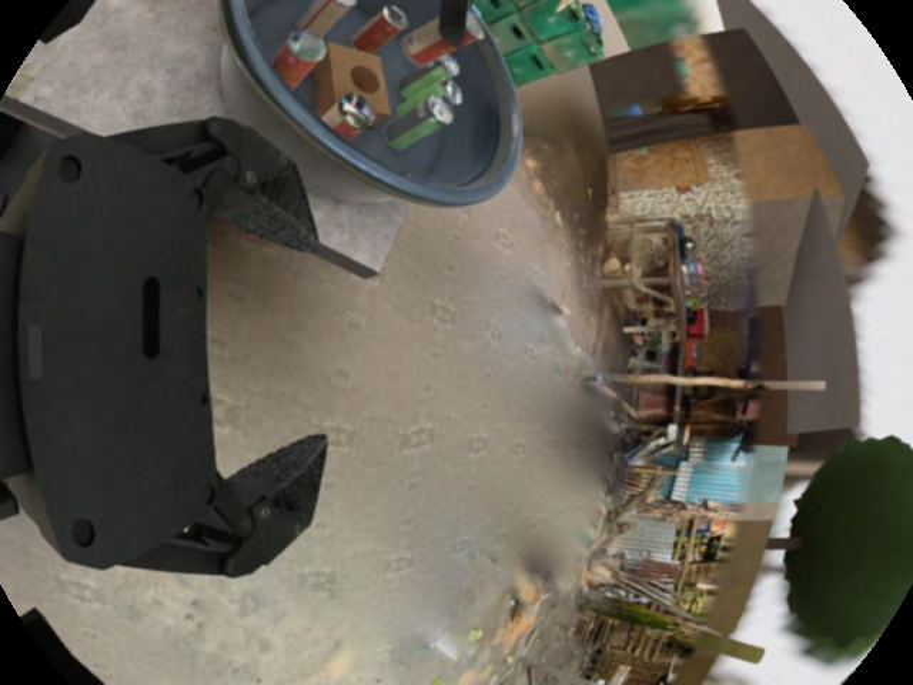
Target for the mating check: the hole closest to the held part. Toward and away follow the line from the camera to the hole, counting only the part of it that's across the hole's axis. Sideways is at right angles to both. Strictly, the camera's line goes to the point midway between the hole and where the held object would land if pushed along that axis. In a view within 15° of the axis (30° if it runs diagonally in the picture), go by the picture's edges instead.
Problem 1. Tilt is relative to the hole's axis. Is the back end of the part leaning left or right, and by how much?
Right, 5°

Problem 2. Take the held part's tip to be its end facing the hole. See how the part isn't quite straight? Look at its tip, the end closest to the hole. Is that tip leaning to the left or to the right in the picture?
Left

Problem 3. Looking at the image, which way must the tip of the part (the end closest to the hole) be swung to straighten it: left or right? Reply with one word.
right

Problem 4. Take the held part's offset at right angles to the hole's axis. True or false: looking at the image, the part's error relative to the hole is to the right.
True
